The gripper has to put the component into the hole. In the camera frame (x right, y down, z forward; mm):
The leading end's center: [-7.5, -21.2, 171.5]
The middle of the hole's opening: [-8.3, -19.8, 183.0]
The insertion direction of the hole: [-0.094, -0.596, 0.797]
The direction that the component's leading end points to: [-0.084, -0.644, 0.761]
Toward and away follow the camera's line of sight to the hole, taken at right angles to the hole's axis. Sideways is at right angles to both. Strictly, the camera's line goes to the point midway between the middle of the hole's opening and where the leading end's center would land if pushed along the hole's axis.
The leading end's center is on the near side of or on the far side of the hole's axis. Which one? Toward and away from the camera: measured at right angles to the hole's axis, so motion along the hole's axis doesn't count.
Near side

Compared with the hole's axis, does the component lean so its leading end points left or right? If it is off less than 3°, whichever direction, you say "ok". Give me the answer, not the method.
ok

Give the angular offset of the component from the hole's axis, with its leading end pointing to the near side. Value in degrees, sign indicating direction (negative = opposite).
3
